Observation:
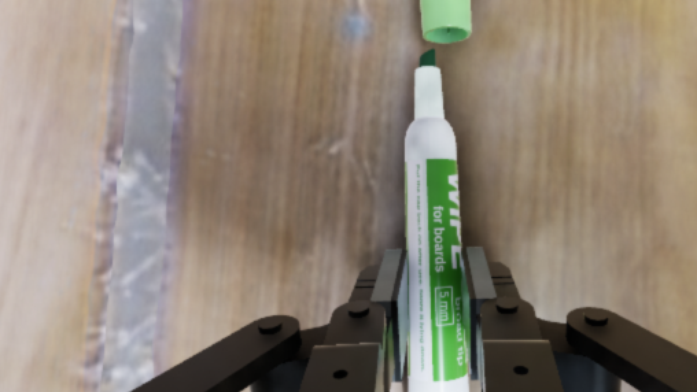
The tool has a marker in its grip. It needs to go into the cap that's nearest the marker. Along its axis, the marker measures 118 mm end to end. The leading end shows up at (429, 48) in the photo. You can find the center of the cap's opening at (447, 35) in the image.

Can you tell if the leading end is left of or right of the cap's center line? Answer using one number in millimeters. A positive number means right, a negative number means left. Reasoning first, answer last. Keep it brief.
Leading end at (429, 48), cap at (447, 35)
Gap along the axis ≈ 4.4 mm
Pushed straight in, it lands at (429, 35)
Its miss has a component of 17.9 px left
Scale that way ≈ 3.12 px/mm
Offset = 17.9 / 3.12 = 5.7 mm
Final answer: -5.7
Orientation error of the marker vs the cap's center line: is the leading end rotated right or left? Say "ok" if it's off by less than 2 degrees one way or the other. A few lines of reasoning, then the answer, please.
Leading end at (429, 48)
50 mm back along its center line: (435, 205)
If it were straight, that would be at (437, 205)
The difference has a component of 2.4 px left
At about 3.23 px/mm, that's 2.4 / 3.23 = 0.7 mm
Its back end leans asin(0.7 / 50) = 1° that way, so its leading end points right
Final answer: ok
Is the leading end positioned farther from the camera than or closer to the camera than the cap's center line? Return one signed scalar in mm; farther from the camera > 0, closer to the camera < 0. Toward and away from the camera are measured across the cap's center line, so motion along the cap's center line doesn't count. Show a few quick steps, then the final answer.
Leading end at (429, 48), cap at (447, 35)
Gap along the axis ≈ 4.4 mm
Pushed straight in, it lands at (429, 35)
Its miss has a component of 0.8 px closer to the camera
Scale that way ≈ 1.12 px/mm
Offset = 0.8 / 1.12 = 0.7 mm
Final answer: -0.7
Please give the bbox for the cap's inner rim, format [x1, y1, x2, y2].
[426, 27, 467, 42]
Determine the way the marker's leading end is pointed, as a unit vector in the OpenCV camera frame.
[-0.03, -0.99, 0.10]
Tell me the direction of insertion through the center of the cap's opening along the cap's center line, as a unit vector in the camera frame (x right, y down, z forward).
[-0.05, -0.99, 0.10]
